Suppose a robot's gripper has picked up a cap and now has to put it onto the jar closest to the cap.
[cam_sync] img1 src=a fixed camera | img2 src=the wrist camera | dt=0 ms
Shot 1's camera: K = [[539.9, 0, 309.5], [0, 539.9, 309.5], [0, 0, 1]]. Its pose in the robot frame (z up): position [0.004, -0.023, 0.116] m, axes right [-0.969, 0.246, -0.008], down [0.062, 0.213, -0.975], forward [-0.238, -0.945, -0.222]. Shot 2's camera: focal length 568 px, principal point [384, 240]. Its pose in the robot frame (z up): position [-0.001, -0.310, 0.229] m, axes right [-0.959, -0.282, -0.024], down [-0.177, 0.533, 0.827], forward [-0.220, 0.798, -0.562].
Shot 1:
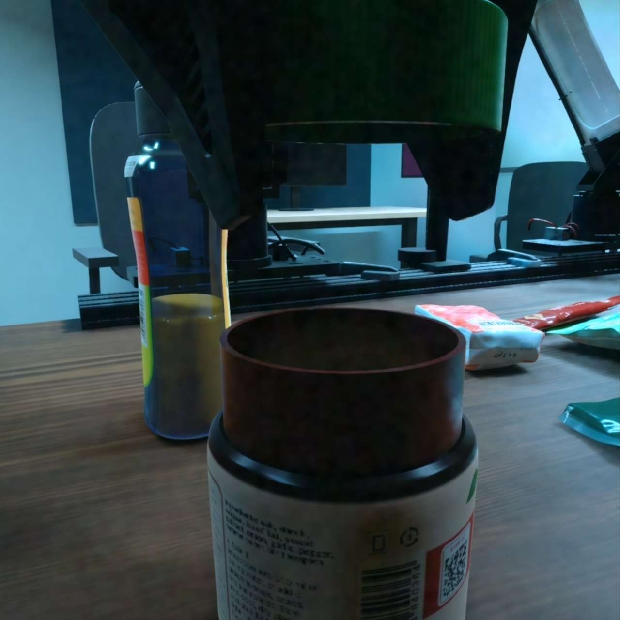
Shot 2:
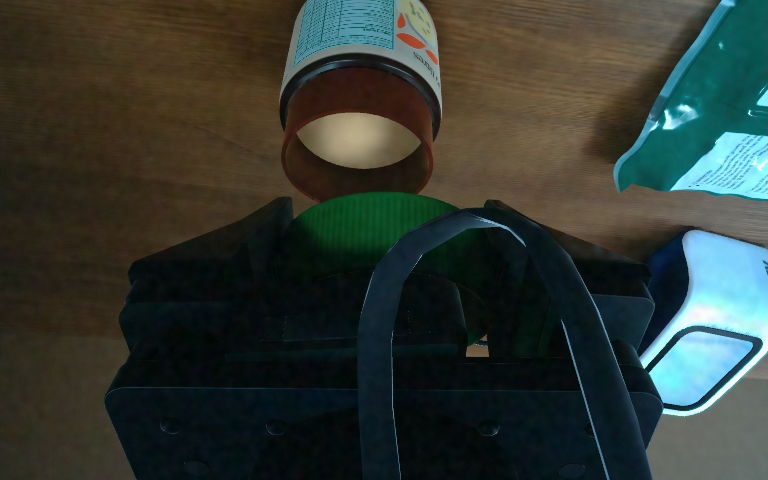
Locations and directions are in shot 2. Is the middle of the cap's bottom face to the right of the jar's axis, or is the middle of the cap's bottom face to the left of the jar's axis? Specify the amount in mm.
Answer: Right, 12 mm

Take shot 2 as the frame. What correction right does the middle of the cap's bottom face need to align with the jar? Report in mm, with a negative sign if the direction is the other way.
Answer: -12

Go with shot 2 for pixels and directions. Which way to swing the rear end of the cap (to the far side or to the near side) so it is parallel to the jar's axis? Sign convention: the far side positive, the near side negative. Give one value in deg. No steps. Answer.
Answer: -1

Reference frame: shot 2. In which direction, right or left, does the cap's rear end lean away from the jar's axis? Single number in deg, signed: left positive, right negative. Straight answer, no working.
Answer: -1

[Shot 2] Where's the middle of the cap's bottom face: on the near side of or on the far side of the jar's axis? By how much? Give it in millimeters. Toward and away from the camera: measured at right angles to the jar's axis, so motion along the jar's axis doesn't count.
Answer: Near side, 11 mm

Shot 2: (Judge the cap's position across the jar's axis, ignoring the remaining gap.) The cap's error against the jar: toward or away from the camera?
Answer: Toward
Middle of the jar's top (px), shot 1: [341, 333]
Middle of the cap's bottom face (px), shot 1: [359, 135]
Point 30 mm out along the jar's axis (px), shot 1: [341, 208]
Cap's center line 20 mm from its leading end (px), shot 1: [361, 49]
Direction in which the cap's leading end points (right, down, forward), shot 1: [-0.01, 0.97, 0.23]
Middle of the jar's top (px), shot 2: [357, 165]
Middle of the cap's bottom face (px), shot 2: [385, 255]
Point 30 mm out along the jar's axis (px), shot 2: [353, 228]
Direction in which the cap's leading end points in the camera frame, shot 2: [0.02, -0.84, 0.55]
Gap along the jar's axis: 48 mm
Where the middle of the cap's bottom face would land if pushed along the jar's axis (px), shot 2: [388, 148]
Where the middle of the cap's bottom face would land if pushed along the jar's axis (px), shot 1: [356, 318]

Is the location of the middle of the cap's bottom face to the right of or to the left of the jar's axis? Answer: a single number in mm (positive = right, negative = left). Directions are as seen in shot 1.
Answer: 4

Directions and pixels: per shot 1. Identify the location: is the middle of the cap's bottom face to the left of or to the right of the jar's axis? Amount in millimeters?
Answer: Right, 4 mm
